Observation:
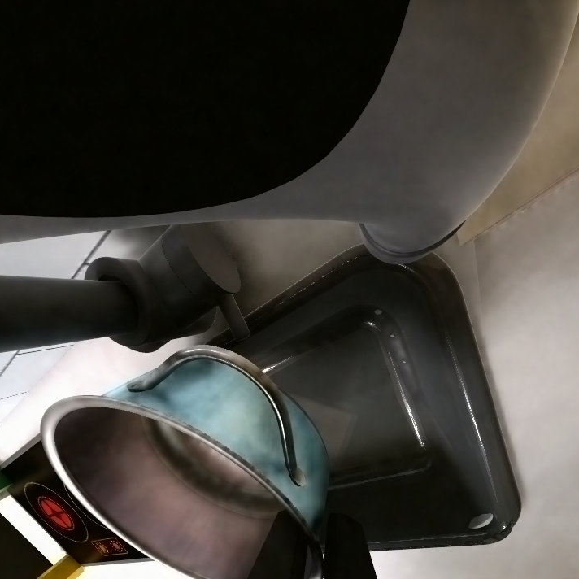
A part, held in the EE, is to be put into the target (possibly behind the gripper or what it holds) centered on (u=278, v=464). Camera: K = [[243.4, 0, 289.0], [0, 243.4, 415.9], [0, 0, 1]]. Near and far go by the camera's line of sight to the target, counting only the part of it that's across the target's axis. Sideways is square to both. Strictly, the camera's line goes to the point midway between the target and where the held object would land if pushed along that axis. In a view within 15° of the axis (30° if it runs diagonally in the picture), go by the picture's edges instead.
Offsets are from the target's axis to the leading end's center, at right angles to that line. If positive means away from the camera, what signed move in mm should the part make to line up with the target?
+14 mm
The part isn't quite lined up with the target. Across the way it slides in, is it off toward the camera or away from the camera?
toward
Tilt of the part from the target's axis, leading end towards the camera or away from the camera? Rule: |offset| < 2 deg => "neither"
towards
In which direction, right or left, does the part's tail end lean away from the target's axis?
right
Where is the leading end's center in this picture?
(236, 443)
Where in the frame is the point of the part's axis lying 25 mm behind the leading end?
(213, 476)
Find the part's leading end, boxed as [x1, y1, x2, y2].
[164, 366, 317, 498]
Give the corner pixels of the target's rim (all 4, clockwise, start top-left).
(116, 412), (414, 225), (512, 539), (226, 558)
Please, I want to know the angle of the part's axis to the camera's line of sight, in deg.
51
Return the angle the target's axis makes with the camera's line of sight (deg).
42
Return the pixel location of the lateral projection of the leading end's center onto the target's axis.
(266, 486)
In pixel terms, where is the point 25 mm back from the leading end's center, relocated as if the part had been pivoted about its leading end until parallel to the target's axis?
(211, 470)
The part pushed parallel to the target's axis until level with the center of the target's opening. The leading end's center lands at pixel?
(253, 426)
